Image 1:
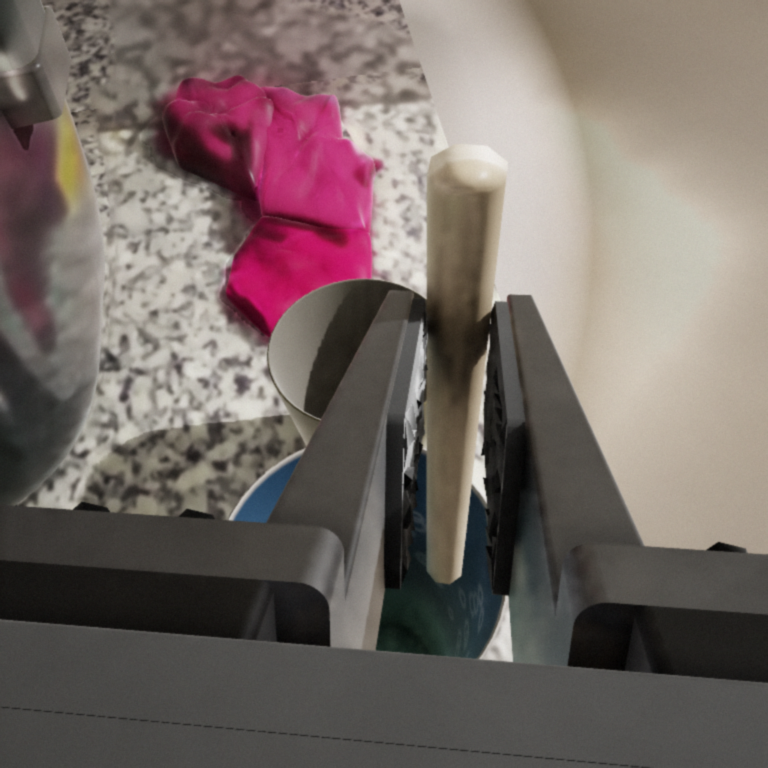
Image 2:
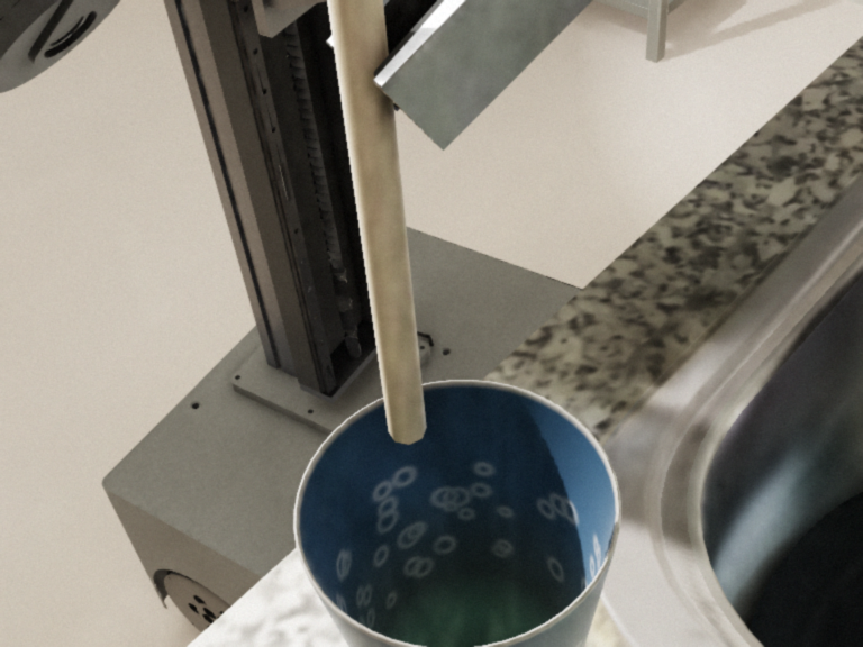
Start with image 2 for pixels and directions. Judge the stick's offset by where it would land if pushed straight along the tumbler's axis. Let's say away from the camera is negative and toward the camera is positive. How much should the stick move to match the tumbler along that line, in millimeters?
+23 mm
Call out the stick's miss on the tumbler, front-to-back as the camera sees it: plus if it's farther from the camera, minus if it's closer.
+23 mm
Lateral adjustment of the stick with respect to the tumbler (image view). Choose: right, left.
Right
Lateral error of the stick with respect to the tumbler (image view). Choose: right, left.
Left
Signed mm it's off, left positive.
11 mm
